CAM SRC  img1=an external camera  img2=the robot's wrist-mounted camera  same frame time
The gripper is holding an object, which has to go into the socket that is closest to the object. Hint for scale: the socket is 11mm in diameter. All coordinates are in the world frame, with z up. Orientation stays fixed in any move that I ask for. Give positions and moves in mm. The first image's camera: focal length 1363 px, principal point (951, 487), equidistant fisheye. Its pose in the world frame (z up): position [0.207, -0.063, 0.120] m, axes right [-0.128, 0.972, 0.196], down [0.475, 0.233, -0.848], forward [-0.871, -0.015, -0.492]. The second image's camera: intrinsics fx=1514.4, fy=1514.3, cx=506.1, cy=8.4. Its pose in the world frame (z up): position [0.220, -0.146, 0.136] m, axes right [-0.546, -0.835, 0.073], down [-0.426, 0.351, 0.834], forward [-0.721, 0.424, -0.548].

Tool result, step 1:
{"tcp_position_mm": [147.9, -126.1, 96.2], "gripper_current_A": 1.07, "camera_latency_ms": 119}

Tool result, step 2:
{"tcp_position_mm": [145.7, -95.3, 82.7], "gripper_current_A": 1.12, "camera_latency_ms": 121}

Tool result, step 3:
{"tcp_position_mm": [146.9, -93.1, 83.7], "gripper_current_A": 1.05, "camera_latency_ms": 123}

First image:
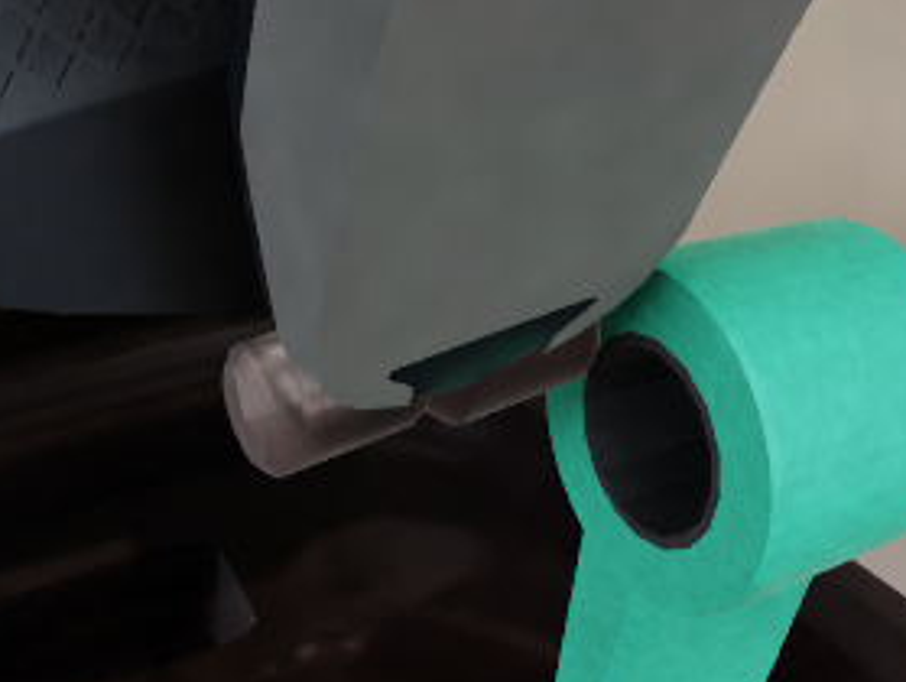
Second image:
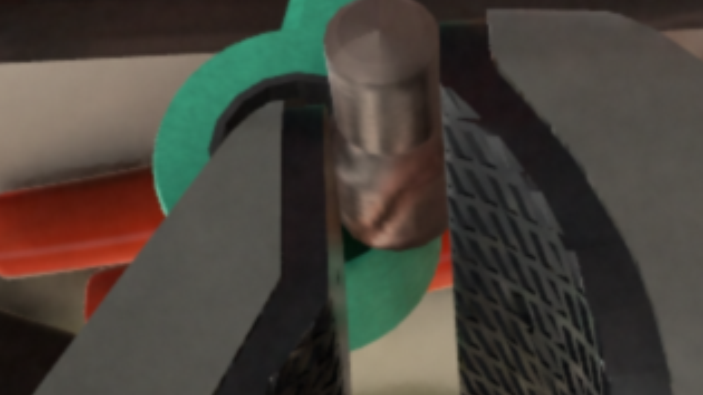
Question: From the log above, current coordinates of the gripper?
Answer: [146.9, -93.1, 83.7]

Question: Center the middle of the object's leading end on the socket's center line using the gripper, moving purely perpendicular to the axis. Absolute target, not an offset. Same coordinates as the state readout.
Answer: [151.1, -86.8, 78.0]

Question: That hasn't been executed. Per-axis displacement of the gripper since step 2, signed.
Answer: [1.2, 2.2, 1.0]
